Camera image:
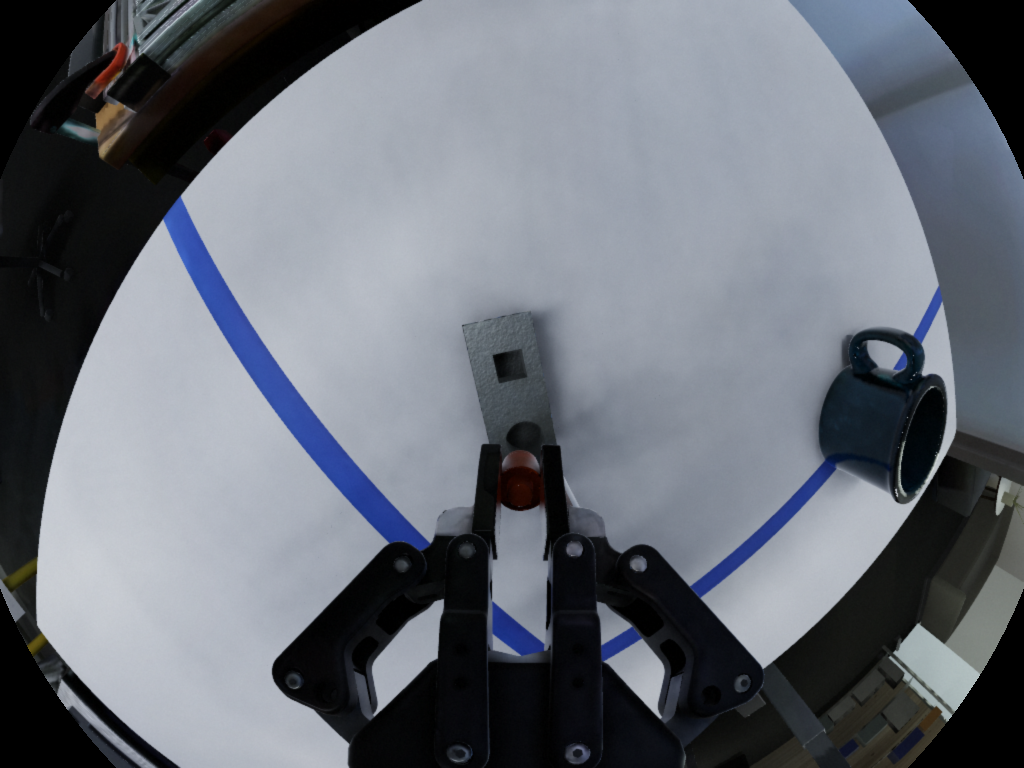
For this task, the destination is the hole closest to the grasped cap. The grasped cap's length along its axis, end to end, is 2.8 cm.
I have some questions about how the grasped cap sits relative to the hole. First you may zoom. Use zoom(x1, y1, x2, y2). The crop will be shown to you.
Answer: zoom(440, 390, 560, 510)
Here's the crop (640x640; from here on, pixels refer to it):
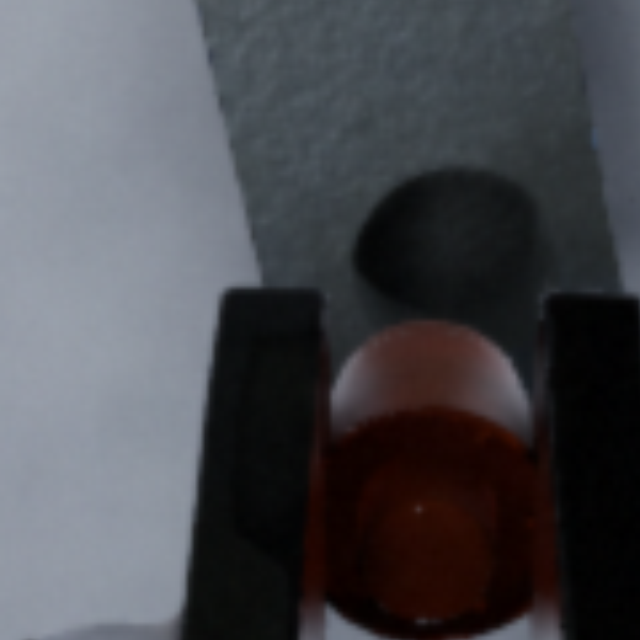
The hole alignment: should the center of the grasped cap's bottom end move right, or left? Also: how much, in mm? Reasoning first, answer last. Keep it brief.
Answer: Leading end at [428, 407], hole at [458, 269]
Gap along the axis ≈ 42.0 mm
Pushed straight in, it lands at [387, 246]
Its miss has a component of 61.6 px left
Scale that way ≈ 10.15 px/mm
Offset = 61.6 / 10.15 = 6.1 mm
Answer: 6.1 mm right
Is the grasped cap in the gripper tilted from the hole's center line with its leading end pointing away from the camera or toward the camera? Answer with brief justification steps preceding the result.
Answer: If it were straight, the grasped cap would be seen about 23° from end-on
It's seen about 22° from end-on
Its tail end leans 23 - 22 = 1° toward the camera, so its leading end points away from the camera
Answer: Away
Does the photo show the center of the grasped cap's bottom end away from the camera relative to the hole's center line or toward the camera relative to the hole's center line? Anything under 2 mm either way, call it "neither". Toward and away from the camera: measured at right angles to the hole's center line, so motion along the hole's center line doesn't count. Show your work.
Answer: Leading end at [428, 407], hole at [458, 269]
Gap along the axis ≈ 42.0 mm
Pushed straight in, it lands at [387, 246]
Its miss has a component of 42.4 px toward the camera
Scale that way ≈ 9.57 px/mm
Offset = 42.4 / 9.57 = 4.4 mm
Answer: Toward
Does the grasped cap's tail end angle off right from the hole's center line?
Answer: No
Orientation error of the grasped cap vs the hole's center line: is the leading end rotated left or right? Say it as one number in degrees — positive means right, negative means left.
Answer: 5
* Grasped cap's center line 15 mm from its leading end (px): [427, 484]
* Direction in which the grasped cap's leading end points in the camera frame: [0.02, -0.16, 0.99]
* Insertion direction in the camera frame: [-0.07, -0.17, 0.98]
